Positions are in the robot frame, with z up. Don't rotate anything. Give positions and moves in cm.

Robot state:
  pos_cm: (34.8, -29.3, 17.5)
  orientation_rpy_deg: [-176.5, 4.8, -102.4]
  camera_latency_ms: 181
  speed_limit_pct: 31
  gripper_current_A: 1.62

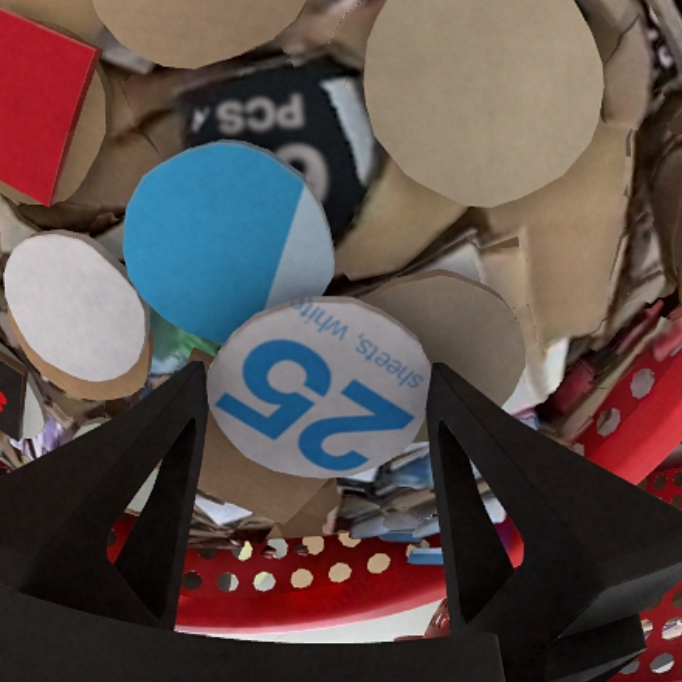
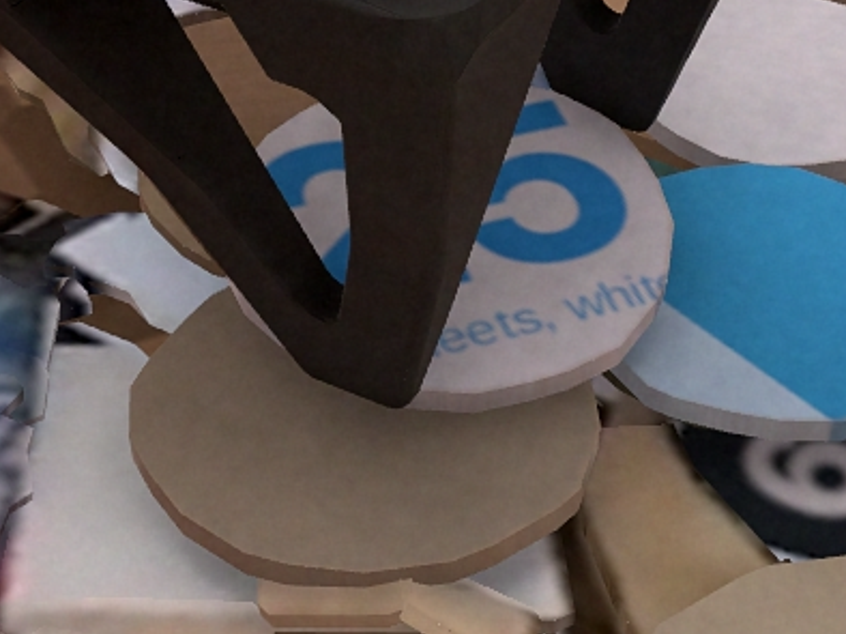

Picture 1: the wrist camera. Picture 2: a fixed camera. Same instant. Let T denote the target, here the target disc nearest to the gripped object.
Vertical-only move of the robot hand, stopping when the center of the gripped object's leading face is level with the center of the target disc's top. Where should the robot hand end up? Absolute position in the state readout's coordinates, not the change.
(34.8, -29.3, 17.1)
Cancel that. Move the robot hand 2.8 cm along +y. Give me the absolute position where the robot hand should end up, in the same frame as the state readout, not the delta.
(34.8, -26.5, 17.5)
